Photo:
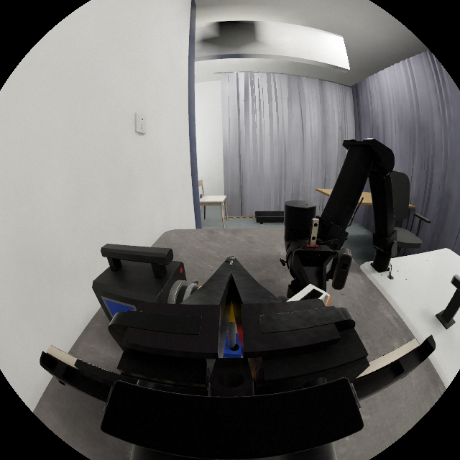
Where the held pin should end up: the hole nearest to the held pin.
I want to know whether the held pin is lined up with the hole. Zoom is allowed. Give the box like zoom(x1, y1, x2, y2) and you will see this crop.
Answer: zoom(180, 290, 280, 390)
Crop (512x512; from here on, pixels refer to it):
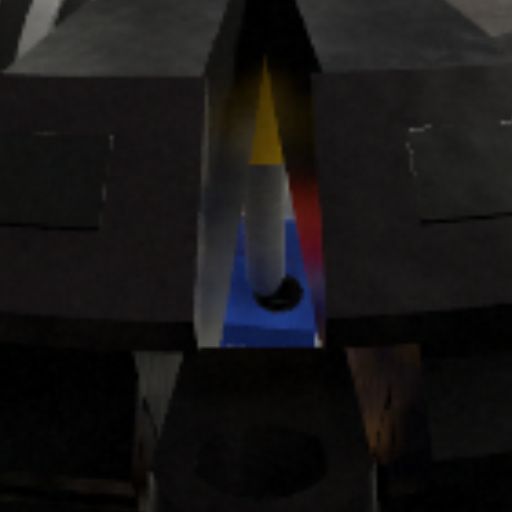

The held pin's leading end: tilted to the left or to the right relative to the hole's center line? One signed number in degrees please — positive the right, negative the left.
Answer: -1

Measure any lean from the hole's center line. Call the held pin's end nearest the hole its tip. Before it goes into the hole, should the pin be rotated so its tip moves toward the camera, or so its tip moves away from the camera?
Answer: It should be rotated so its tip moves toward the camera.
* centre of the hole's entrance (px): (278, 293)
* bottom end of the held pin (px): (265, 287)
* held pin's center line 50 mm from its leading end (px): (262, 132)
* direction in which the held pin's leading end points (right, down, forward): [0.02, 0.90, 0.43]
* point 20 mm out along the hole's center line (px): (276, 234)
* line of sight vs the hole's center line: 32°
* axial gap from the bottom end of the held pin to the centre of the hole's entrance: 1.0 mm
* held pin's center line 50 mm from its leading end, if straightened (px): (257, 116)
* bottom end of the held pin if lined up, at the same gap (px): (278, 290)
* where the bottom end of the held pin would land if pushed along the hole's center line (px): (265, 290)
